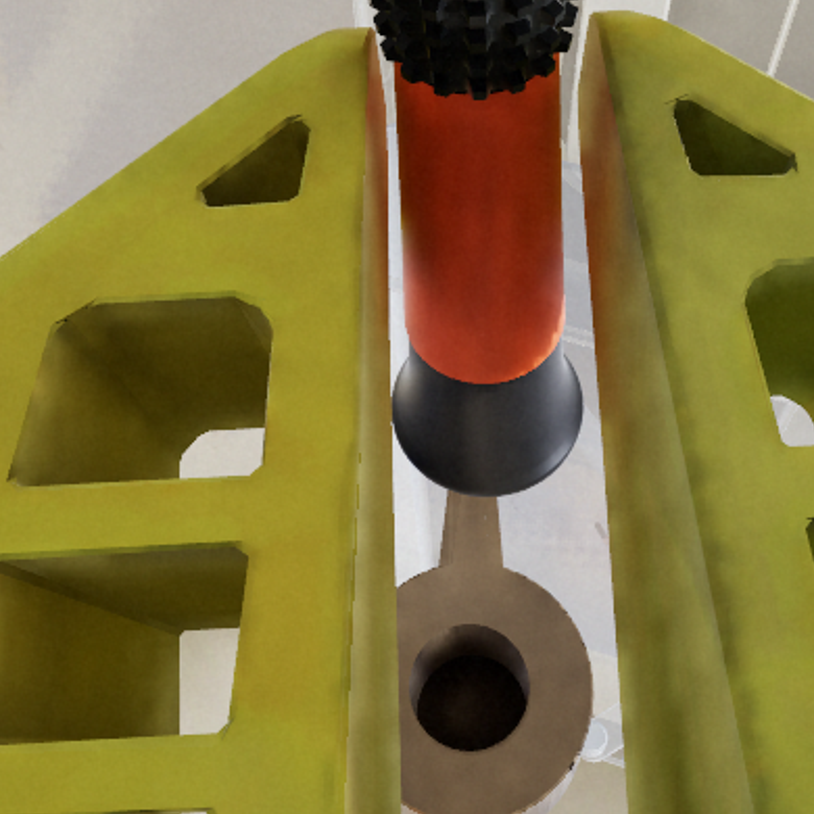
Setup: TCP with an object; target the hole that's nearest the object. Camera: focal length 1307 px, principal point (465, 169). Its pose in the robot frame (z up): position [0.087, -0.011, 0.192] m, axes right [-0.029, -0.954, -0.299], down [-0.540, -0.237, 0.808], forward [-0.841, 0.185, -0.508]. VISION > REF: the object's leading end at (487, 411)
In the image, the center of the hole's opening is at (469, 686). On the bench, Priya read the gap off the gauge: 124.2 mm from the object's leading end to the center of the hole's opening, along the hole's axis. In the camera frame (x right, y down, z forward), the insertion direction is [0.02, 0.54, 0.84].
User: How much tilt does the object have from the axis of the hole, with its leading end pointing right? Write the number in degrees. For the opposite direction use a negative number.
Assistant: 0

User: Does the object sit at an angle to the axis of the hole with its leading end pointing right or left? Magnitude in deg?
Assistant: 0°

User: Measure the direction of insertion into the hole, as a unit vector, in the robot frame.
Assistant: [-1.00, 0.01, 0.00]

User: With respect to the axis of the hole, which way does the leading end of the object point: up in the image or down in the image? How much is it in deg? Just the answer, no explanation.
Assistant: 4° down

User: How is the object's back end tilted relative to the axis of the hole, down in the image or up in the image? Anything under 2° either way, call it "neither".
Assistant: up

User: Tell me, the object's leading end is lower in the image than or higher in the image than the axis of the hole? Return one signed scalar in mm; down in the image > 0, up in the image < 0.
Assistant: 1.8

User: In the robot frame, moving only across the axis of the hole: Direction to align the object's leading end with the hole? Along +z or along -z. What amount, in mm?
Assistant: 0.5 mm -z

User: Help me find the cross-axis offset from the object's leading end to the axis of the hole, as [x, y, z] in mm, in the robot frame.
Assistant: [0.0, 4.5, -0.5]

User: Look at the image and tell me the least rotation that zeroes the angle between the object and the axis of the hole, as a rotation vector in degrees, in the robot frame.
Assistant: [0, -4, -1]

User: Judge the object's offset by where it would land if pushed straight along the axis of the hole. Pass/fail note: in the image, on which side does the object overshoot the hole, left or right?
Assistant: Right

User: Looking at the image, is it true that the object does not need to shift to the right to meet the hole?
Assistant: Yes
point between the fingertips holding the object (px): (474, 36)
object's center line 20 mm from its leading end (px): (483, 290)
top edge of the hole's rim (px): (469, 623)
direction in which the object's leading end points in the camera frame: [0.03, 0.60, 0.80]
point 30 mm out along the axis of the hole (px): (465, 644)
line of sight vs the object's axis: 26°
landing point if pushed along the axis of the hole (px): (494, 697)
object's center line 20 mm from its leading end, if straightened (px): (484, 307)
